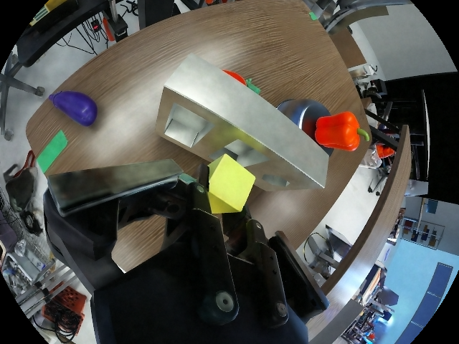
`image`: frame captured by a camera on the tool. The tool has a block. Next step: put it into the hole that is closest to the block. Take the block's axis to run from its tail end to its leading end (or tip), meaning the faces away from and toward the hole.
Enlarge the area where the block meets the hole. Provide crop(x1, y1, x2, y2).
crop(160, 100, 300, 240)
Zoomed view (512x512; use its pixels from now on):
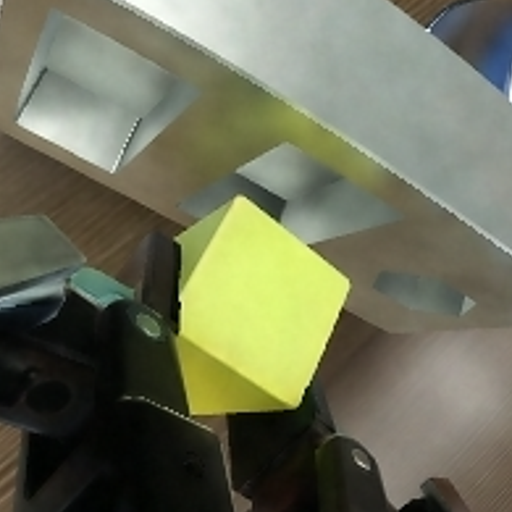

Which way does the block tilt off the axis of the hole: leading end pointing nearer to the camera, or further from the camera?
Further

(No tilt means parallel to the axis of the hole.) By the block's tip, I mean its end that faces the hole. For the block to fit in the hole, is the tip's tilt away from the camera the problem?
Yes

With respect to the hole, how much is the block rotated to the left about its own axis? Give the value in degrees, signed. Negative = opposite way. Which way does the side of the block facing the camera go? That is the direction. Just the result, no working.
0

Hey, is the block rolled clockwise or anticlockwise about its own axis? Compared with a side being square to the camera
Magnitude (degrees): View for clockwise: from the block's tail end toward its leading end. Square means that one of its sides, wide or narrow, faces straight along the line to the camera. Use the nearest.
Clockwise, 18 deg
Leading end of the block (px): (225, 272)
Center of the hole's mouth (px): (275, 210)
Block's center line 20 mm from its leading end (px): (187, 345)
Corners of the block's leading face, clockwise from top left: (129, 265), (240, 190), (354, 281), (216, 326)
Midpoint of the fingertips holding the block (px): (207, 312)
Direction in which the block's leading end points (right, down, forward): [0.40, -0.79, 0.47]
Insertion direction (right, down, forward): [0.34, -0.90, 0.29]
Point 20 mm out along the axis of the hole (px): (246, 288)
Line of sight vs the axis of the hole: 68 deg
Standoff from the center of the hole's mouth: 17.1 mm
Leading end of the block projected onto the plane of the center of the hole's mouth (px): (251, 207)
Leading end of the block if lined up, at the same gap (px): (250, 276)
